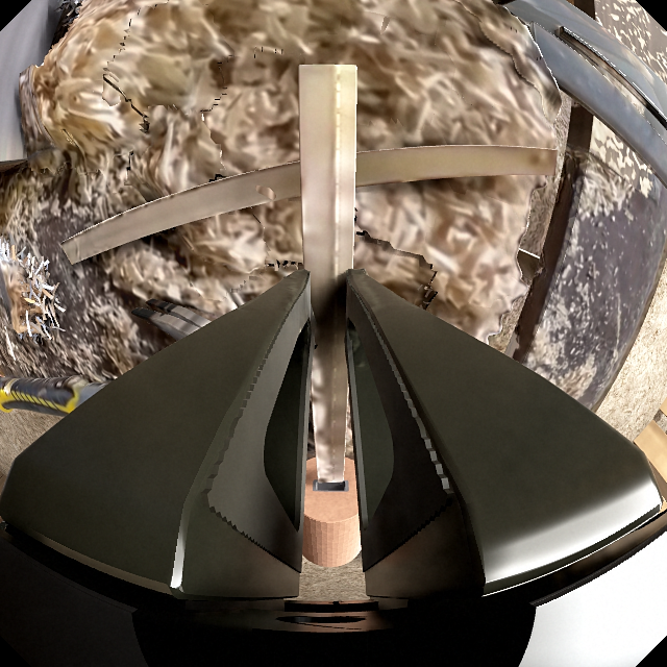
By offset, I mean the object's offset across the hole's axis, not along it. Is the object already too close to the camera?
Yes
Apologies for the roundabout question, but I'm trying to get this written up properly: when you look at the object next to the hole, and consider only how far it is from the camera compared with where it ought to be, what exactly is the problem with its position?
It's too close to the camera
